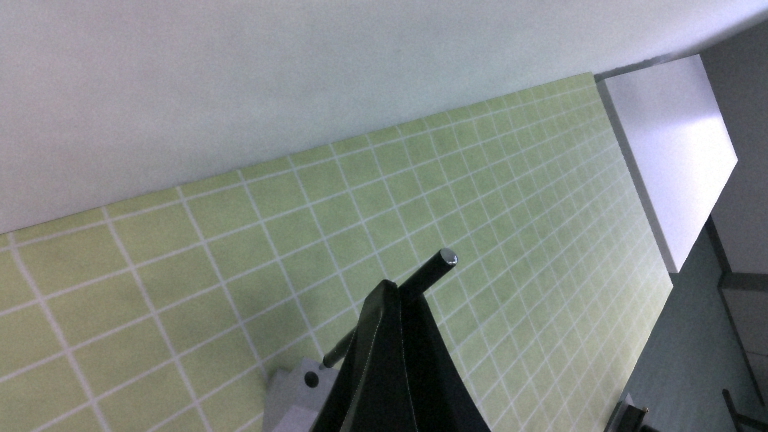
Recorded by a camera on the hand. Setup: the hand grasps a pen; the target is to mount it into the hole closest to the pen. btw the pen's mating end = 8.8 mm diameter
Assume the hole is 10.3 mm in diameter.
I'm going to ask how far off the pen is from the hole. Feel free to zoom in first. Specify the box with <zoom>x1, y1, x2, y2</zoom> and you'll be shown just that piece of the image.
<zoom>260, 310, 360, 410</zoom>
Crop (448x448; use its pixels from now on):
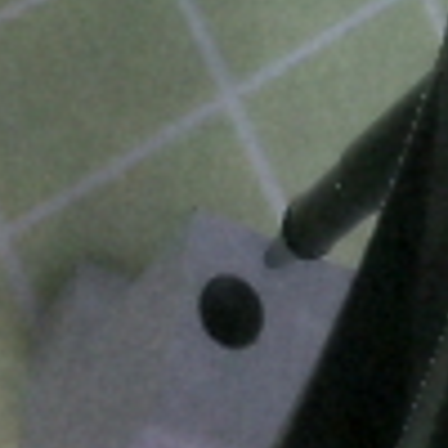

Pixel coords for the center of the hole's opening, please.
(231, 311)

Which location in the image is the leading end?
(272, 259)

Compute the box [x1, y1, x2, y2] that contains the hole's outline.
[201, 277, 261, 347]

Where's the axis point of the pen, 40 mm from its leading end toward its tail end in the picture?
(380, 164)

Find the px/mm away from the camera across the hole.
5.9

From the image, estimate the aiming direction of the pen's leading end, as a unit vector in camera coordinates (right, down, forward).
[-0.51, 0.68, 0.53]

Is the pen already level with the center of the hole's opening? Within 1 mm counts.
No

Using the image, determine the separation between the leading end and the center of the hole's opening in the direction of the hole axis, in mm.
8.8 mm

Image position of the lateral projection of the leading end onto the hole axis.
(263, 270)

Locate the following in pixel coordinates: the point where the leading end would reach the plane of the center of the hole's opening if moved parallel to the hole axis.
(241, 299)

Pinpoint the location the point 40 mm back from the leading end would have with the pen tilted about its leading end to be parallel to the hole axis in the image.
(421, 68)

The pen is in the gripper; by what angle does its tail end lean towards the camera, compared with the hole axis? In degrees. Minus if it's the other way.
24

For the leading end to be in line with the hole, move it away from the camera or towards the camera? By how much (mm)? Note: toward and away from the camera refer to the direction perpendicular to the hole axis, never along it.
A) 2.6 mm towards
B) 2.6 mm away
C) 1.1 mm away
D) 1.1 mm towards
A
